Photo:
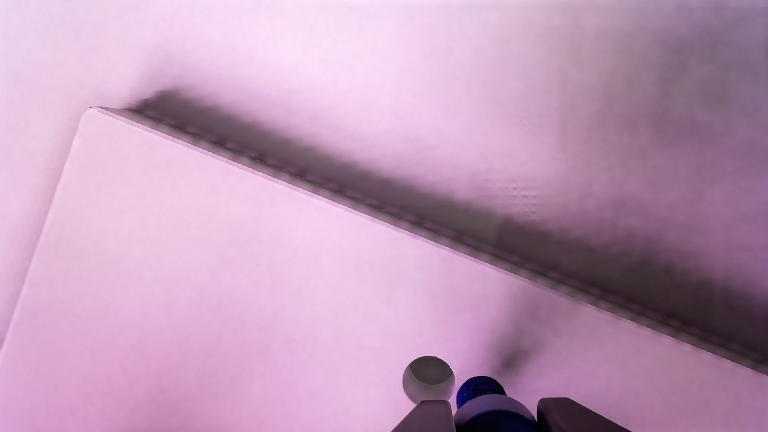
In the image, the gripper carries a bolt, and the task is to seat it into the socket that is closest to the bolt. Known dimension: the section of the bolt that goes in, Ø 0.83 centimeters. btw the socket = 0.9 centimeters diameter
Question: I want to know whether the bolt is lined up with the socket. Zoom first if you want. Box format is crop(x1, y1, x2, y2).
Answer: crop(390, 202, 620, 432)
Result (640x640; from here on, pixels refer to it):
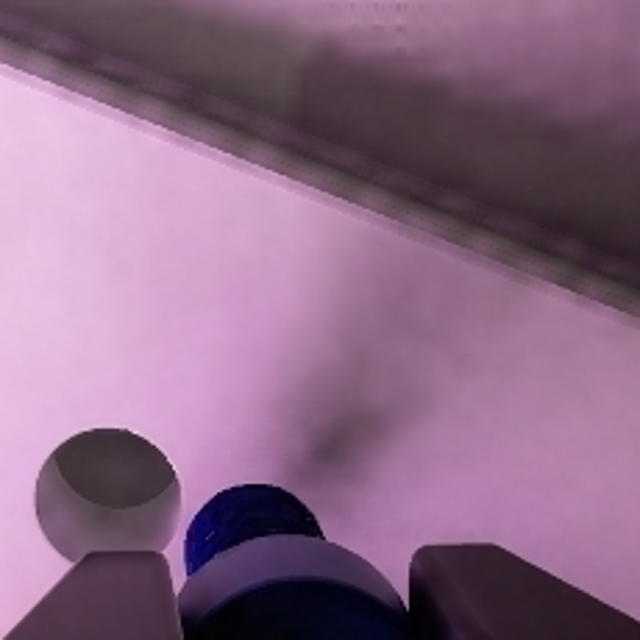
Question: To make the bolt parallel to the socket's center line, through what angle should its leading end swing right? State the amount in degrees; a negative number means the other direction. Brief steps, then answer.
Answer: Leading end at [253, 550]
10 mm back along its center line: [267, 598]
If it were straight, that would be at [256, 605]
The difference has a component of 9.9 px right
At about 18.61 px/mm, that's 9.9 / 18.61 = 0.5 mm
Its tail end leans asin(0.5 / 10) = 3° that way, so its leading end points left
=> 3
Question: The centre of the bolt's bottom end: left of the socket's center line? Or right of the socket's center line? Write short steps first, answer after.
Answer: Leading end at [253, 550], socket at [108, 500]
Gap along the axis ≈ 6.7 mm
Pushed straight in, it lands at [251, 518]
Its miss has a component of 143.7 px right
Scale that way ≈ 16.22 px/mm
Offset = 143.7 / 16.22 = 8.9 mm
=> Right
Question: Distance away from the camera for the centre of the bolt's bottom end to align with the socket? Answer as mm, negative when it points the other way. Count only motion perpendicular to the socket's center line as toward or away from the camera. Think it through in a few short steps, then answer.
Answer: Leading end at [253, 550], socket at [108, 500]
Gap along the axis ≈ 6.7 mm
Pushed straight in, it lands at [251, 518]
Its miss has a component of 6.7 px away from the camera
Scale that way ≈ 15.85 px/mm
Offset = 6.7 / 15.85 = 0.4 mm
=> -0.4
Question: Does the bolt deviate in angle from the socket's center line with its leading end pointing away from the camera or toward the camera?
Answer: Away
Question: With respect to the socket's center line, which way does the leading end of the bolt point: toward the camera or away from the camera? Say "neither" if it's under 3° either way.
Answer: neither
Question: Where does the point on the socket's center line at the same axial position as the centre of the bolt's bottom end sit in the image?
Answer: [103, 531]
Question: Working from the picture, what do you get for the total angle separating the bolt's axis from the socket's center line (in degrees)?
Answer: 4
